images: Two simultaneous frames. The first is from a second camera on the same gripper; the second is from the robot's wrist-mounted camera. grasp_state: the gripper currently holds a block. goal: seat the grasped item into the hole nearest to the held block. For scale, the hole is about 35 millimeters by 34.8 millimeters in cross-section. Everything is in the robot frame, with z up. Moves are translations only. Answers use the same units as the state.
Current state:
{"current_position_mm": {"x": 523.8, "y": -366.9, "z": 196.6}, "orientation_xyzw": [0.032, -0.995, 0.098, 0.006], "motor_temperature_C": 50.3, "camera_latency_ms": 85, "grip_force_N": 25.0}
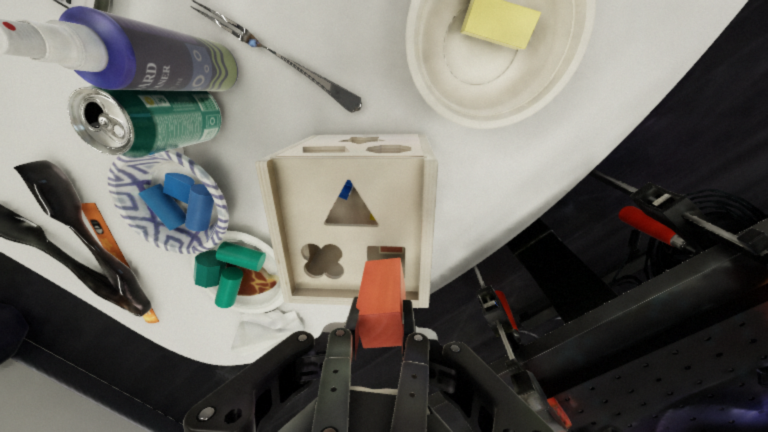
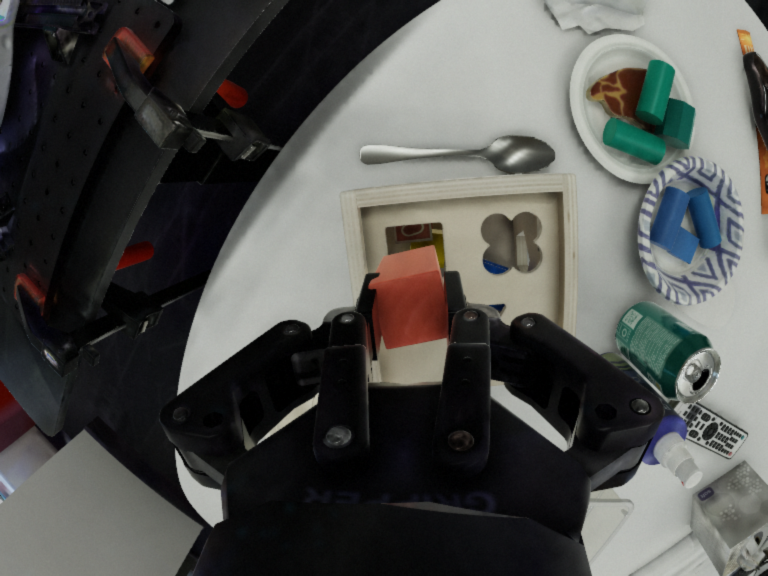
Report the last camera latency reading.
85 ms
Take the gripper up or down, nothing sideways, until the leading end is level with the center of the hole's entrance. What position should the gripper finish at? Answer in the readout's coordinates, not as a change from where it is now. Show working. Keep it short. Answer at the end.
Now at {"x": 523.8, "y": -366.9, "z": 196.6}
Move by {"x": 0.0, "y": 0.0, "z": -26.7}
x: 523.8 + 0.0 = 523.8
y: -366.9 + 0.0 = -366.9
z: 196.6 - 26.7 = 169.9
Final answer: {"x": 523.8, "y": -366.9, "z": 169.9}
